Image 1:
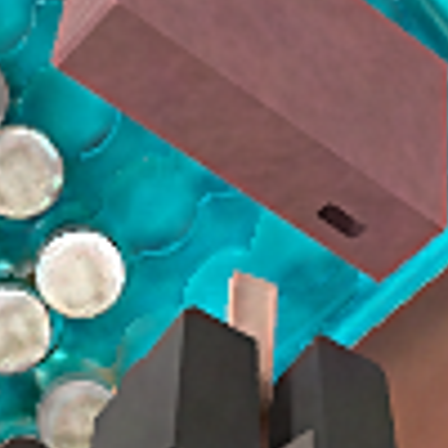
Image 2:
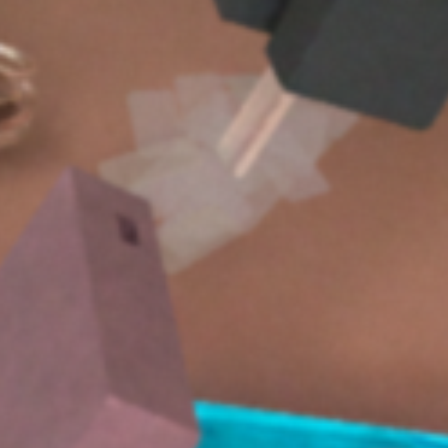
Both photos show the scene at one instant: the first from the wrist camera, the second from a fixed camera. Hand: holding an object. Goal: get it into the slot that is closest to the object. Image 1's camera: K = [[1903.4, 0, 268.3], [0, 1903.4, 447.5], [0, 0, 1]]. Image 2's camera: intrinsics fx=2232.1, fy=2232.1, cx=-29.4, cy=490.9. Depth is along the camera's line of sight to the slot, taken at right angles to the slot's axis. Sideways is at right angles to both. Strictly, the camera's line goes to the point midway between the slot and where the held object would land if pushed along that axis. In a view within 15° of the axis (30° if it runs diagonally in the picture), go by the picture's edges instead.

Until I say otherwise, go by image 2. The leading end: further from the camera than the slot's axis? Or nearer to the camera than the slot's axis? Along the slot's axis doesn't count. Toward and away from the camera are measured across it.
Nearer
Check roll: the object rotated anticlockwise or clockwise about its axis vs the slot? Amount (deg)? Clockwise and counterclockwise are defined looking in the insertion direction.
Hard to tell from this view: probably between 1 degree clockwise and 29 degrees anticlockwise. A closer look or another angle would help.
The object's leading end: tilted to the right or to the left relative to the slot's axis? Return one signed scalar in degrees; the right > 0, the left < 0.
2
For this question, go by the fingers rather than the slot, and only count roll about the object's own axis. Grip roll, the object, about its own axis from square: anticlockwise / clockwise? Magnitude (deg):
Unclear from this view: somewhere between 14 degrees clockwise and 16 degrees anticlockwise. I'd look again from closer, or from another side.
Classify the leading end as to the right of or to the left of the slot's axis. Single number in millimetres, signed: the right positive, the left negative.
4.3
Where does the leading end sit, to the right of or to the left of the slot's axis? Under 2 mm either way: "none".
Right
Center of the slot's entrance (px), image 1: [341, 221]
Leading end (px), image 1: [253, 282]
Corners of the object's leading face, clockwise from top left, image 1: [235, 269], [278, 284], [271, 295], [229, 280]
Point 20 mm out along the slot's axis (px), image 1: [332, 365]
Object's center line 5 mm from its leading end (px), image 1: [251, 319]
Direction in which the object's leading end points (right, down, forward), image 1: [0.04, -0.72, 0.70]
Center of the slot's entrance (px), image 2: [128, 230]
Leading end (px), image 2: [228, 164]
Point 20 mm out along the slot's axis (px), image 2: [237, 74]
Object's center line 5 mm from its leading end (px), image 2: [255, 122]
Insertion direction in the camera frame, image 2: [-0.49, 0.69, 0.53]
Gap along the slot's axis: 15.2 mm
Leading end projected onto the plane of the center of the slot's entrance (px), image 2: [142, 283]
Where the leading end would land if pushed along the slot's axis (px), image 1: [265, 175]
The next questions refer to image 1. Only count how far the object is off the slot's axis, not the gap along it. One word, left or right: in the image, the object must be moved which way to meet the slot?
right
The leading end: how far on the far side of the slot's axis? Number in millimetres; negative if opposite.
-5.1
